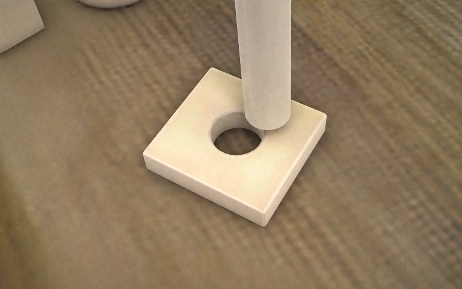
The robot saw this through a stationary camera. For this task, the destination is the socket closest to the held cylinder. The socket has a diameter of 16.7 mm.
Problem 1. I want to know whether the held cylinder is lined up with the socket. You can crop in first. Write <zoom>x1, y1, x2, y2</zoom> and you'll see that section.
<zoom>170, 0, 400, 230</zoom>
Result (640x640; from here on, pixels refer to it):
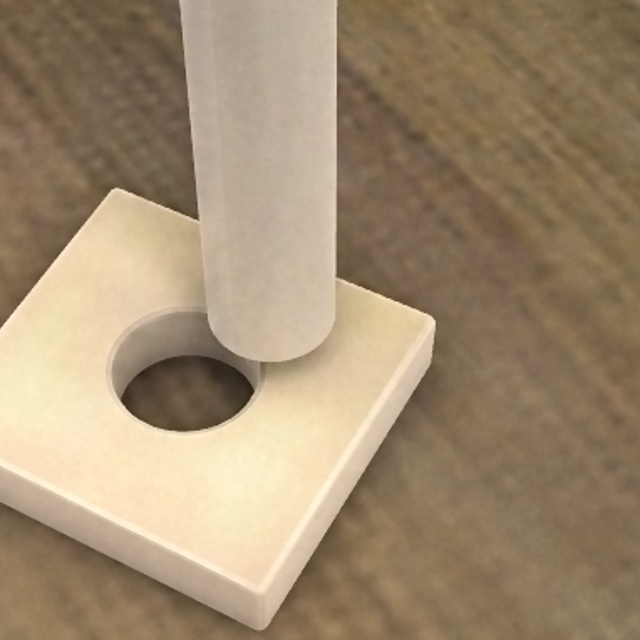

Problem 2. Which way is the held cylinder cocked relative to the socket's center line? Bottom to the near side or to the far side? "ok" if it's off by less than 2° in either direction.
ok

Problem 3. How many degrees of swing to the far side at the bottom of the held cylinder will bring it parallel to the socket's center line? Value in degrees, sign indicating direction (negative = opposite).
1

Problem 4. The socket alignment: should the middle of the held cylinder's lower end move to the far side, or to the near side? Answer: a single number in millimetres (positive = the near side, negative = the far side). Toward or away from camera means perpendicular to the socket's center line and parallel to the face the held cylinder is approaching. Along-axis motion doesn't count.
4.3

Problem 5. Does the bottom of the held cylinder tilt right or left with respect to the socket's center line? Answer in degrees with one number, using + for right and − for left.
0

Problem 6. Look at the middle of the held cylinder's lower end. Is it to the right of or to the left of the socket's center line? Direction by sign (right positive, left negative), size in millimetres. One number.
10.2

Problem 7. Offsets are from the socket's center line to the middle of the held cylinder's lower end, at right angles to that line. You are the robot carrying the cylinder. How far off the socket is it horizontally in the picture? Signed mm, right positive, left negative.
+10.2 mm
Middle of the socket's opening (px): [185, 368]
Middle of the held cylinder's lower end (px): [271, 313]
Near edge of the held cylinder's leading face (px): [274, 363]
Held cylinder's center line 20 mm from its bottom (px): [269, 193]
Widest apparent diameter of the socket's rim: 148 px
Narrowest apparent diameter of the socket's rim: 118 px
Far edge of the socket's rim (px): [184, 310]
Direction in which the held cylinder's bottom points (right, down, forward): [0.06, 0.59, 0.80]
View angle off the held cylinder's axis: 39°
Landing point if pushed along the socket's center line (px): [271, 336]
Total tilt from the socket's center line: 1°
